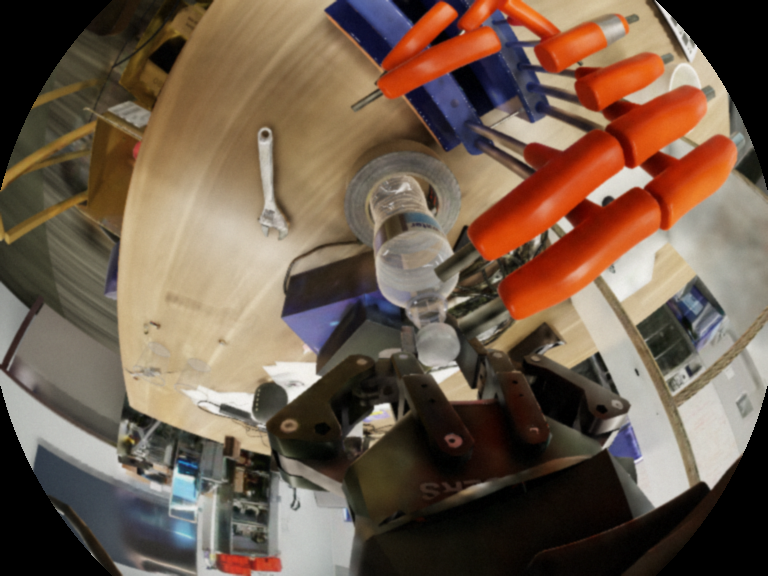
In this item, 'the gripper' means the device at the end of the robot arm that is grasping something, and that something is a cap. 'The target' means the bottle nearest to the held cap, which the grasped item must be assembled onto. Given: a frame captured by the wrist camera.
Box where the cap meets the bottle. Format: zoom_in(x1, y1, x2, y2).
zoom_in(360, 270, 460, 370)
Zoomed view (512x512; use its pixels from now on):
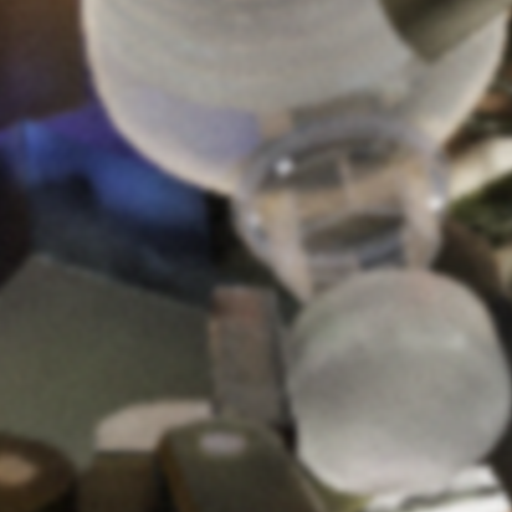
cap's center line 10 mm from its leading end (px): [399, 416]
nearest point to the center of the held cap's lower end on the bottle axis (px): [384, 372]
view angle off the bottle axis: 53°
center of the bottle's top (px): [358, 258]
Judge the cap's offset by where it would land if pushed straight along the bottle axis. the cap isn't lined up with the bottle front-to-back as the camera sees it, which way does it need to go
back, away from the camera
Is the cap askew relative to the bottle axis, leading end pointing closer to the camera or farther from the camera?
farther
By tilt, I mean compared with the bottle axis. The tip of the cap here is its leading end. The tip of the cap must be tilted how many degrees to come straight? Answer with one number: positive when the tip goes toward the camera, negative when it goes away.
+16°
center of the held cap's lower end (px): [386, 359]
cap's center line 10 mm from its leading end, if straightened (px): [402, 430]
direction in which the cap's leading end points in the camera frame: [0.00, -0.49, 0.87]
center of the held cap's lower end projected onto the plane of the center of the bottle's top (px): [360, 243]
